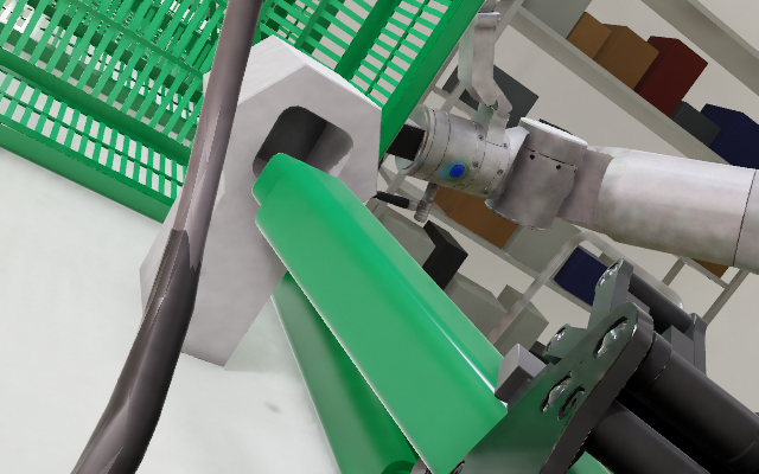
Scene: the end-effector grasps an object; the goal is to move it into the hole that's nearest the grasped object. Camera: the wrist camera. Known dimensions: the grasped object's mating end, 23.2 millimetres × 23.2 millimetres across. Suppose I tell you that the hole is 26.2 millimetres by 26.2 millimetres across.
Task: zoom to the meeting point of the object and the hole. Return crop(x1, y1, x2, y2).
crop(90, 0, 450, 360)
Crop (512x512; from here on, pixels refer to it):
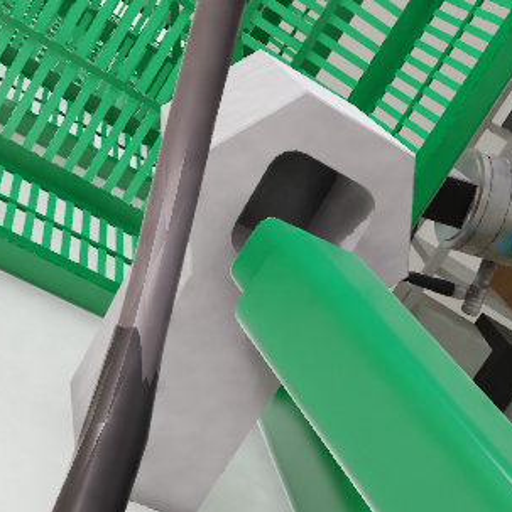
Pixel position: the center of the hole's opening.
x=304, y=222
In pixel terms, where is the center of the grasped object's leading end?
x=272, y=256
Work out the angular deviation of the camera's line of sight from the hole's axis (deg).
21
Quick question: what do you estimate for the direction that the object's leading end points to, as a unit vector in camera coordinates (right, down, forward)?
[-0.49, -0.55, 0.68]
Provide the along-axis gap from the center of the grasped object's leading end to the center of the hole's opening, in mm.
6
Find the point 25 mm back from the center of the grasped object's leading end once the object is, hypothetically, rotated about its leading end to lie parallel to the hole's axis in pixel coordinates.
x=298, y=298
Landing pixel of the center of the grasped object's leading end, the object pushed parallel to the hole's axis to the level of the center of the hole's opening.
x=267, y=247
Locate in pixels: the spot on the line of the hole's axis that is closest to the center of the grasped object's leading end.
x=310, y=230
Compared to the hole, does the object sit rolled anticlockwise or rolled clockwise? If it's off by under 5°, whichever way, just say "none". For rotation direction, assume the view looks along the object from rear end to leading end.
none
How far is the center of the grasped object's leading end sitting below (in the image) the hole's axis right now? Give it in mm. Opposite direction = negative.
5
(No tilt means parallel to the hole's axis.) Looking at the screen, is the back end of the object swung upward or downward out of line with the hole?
downward
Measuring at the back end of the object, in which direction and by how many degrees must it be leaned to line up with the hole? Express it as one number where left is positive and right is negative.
+12°
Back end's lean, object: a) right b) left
a
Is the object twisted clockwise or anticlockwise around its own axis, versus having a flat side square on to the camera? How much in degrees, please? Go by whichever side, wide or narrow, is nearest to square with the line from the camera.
22° anticlockwise
